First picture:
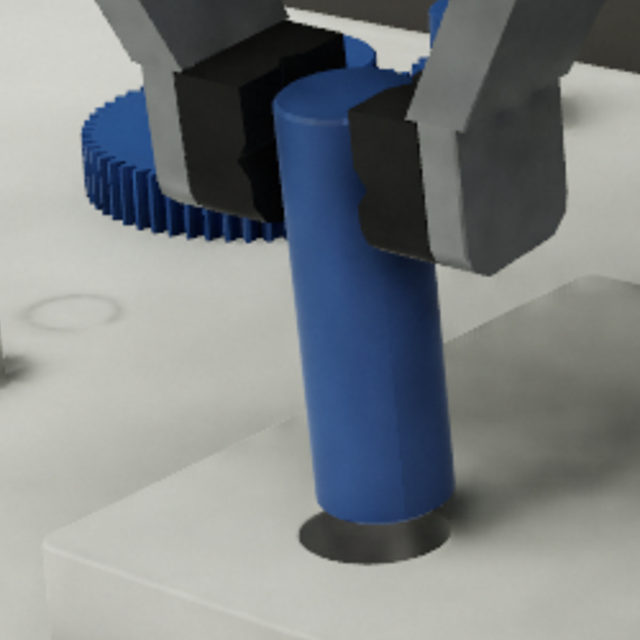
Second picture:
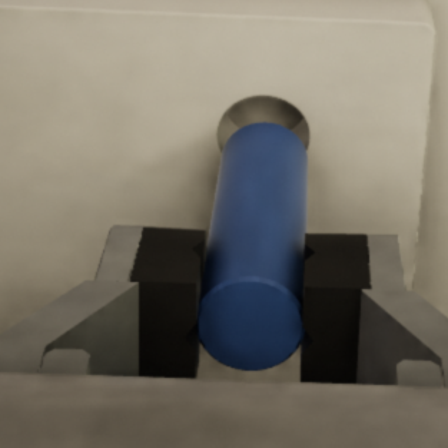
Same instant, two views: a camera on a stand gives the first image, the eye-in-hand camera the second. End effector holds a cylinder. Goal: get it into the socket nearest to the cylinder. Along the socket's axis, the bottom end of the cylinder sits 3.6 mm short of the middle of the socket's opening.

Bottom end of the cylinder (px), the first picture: [385, 492]
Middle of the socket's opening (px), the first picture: [374, 530]
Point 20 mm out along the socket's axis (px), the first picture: [367, 367]
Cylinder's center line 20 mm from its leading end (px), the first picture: [369, 335]
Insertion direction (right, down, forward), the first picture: [0.06, 0.92, 0.40]
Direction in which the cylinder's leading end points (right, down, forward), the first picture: [0.11, 0.88, 0.46]
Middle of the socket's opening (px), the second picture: [263, 137]
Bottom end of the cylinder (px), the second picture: [264, 160]
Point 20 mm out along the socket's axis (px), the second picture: [258, 201]
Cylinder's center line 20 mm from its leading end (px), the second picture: [259, 218]
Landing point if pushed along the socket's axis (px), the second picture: [265, 149]
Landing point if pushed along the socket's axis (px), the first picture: [386, 521]
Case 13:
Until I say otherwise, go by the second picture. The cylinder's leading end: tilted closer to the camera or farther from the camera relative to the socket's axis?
Farther
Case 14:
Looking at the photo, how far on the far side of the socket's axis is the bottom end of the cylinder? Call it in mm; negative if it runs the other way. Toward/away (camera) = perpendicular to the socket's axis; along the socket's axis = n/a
2.7
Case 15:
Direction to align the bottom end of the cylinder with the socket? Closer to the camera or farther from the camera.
Closer
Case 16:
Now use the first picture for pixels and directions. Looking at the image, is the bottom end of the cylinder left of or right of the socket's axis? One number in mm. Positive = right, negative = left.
1.4
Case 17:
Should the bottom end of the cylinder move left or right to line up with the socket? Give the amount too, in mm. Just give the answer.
1.4 mm left
